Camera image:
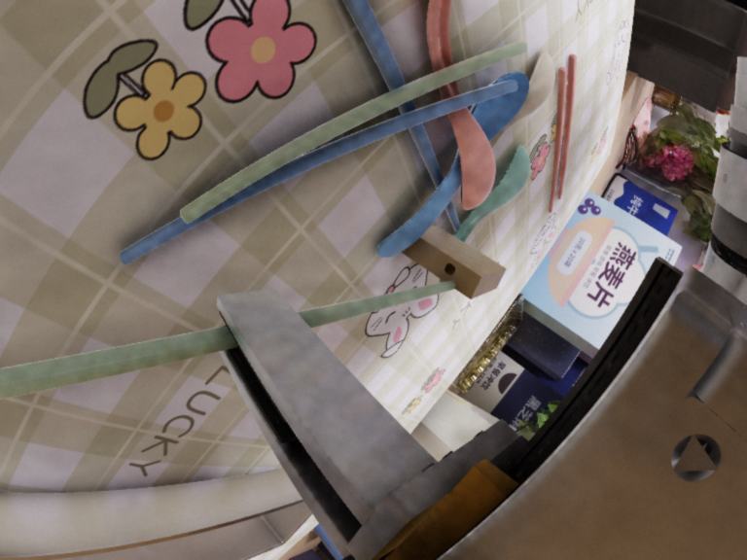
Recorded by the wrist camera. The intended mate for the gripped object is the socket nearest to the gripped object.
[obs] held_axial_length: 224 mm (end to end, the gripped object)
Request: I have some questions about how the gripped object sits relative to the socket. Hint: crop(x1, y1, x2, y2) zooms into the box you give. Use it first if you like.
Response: crop(410, 240, 510, 340)
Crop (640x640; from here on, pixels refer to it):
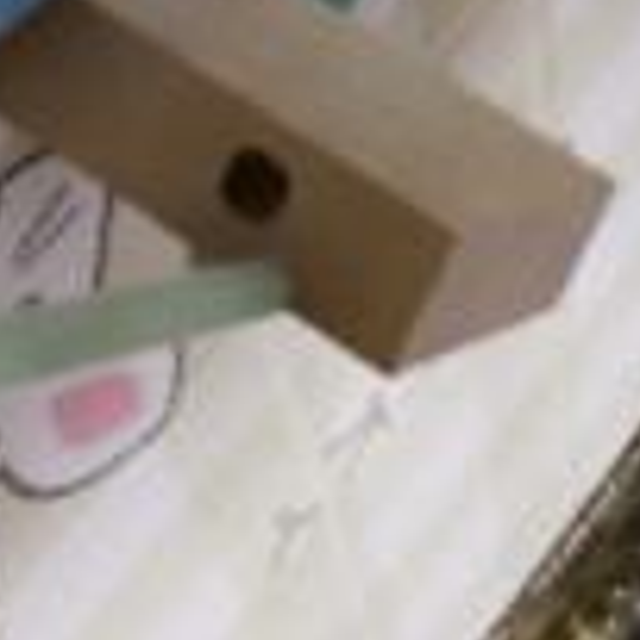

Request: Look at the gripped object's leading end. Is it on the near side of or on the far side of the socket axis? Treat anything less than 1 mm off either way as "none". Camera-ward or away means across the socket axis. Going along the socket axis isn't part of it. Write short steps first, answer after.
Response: Leading end at (270, 286), socket at (254, 186)
Gap along the axis ≈ 2.3 mm
Pushed straight in, it lands at (282, 282)
Its miss has a component of 0.8 px to the near side
Scale that way ≈ 9.61 px/mm
Offset = 0.8 / 9.61 = 0.1 mm
So: none

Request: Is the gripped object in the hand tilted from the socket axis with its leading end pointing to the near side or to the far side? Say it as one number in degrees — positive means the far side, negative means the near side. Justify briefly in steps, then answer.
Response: If it were straight, the gripped object would be seen about 30° from end-on
It's seen about 34° from end-on
Its tail end leans 34 - 30 = 4° to the far side, so its leading end points to the near side
So: -4

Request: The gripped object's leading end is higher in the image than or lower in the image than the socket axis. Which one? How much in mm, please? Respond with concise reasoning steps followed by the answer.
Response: Leading end at (270, 286), socket at (254, 186)
Gap along the axis ≈ 2.3 mm
Pushed straight in, it lands at (282, 282)
Its miss has a component of 100.6 px toward the bottom of the picture
Scale that way ≈ 11.1 px/mm
Offset = 100.6 / 11.1 = 9.1 mm
So: 9.1 mm lower

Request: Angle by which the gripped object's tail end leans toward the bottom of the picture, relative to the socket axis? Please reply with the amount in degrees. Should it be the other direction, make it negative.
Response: -2

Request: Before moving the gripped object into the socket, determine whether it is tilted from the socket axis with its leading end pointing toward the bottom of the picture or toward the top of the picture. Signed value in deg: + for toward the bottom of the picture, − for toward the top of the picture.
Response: +2
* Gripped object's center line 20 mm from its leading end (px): (139, 318)
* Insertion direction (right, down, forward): [0.65, -0.14, 0.75]
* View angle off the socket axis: 30°
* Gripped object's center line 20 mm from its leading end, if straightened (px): (152, 323)
